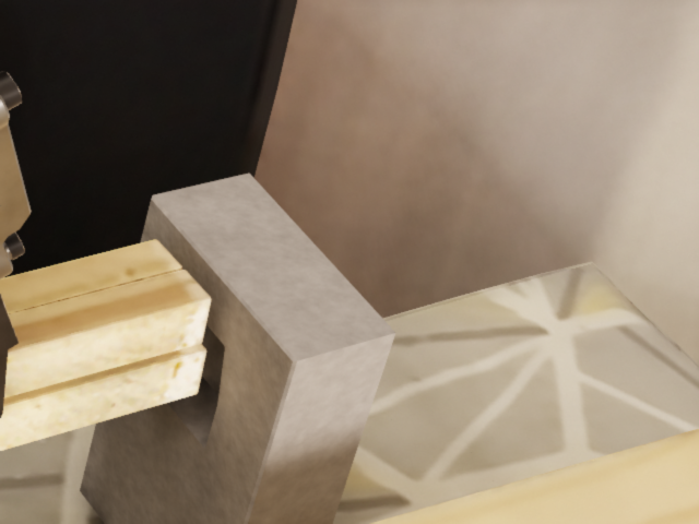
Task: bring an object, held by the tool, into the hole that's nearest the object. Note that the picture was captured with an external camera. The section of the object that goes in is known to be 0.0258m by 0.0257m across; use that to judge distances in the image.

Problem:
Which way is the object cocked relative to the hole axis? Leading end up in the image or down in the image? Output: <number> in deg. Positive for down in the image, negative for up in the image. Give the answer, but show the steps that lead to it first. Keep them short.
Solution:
Leading end at (178,315)
30 mm back along its center line: (64,346)
If it were straight, that would be at (65,345)
The difference has a component of 1.0 px down in the image
At about 4.57 px/mm, that's 1.0 / 4.57 = 0.2 mm
Its tail end leans asin(0.2 / 30) = 0° that way
=> 0
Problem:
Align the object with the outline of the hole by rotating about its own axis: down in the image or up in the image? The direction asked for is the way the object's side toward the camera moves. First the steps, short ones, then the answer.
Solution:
Across its leading end, its midline runs from (170,359) to (187,270)
Matched to the hole, that would run from (168,357) to (189,272)
So it's rolled about 3° up in the image
=> down
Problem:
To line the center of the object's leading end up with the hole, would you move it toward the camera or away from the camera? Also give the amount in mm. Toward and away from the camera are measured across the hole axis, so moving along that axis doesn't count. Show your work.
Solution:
Leading end at (178,315), hole at (184,361)
Gap along the axis ≈ 2.7 mm
Pushed straight in, it lands at (188,312)
Its miss has a component of 17.3 px toward the camera
Scale that way ≈ 2.28 px/mm
Offset = 17.3 / 2.28 = 7.6 mm
=> away, 7.6 mm
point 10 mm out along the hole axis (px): (147,371)
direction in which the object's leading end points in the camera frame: [0.80, -0.22, 0.56]
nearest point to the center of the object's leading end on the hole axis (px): (174,364)
